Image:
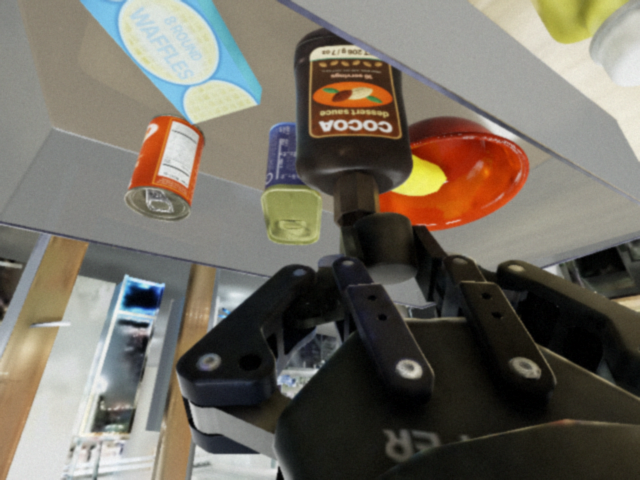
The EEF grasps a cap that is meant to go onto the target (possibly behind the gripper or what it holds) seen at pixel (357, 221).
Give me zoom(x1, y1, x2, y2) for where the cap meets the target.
zoom(310, 160, 450, 300)
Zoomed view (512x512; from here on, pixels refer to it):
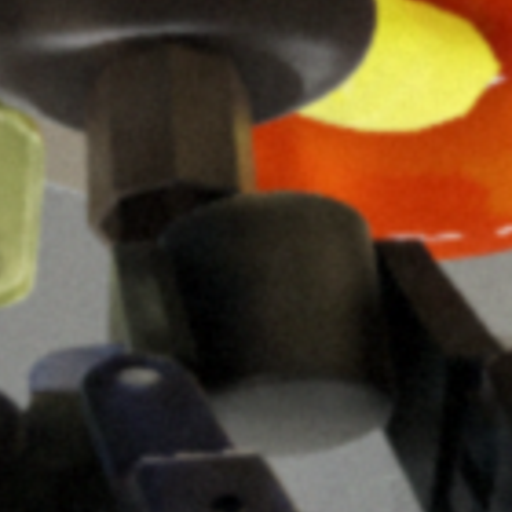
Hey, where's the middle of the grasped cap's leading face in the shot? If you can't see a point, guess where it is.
(259, 247)
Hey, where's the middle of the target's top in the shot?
(173, 224)
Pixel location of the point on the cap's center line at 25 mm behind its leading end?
(278, 414)
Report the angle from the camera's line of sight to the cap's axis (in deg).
61 degrees
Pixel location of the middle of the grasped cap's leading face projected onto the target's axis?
(176, 271)
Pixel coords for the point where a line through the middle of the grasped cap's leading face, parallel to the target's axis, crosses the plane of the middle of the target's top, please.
(255, 199)
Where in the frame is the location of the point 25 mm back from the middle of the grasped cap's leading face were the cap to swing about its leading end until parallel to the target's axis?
(275, 414)
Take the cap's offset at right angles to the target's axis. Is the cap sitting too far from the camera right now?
No
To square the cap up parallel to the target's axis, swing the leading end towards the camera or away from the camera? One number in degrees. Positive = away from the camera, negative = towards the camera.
0
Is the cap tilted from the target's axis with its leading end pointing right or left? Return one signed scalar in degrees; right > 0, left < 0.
-1
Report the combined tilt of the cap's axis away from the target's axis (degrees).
1 degree
